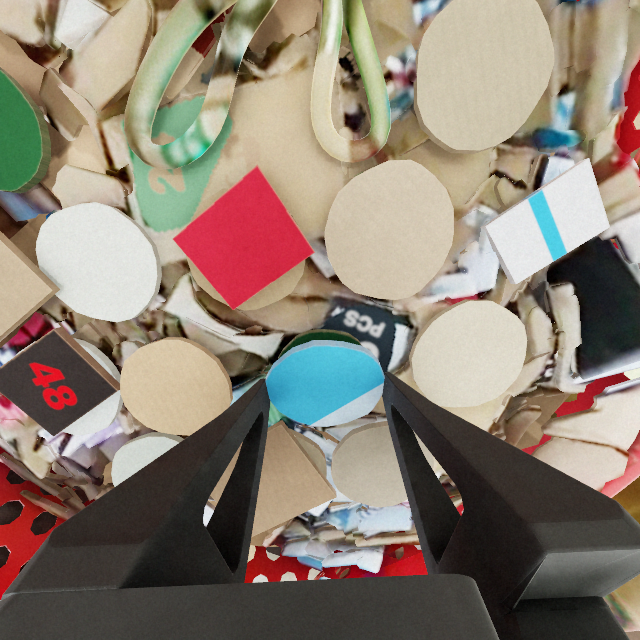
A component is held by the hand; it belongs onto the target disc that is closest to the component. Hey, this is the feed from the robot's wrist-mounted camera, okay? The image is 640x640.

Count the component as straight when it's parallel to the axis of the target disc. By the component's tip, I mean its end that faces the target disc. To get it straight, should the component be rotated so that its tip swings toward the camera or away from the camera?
Away from the camera

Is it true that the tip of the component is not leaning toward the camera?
No

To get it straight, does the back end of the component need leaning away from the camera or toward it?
Toward the camera
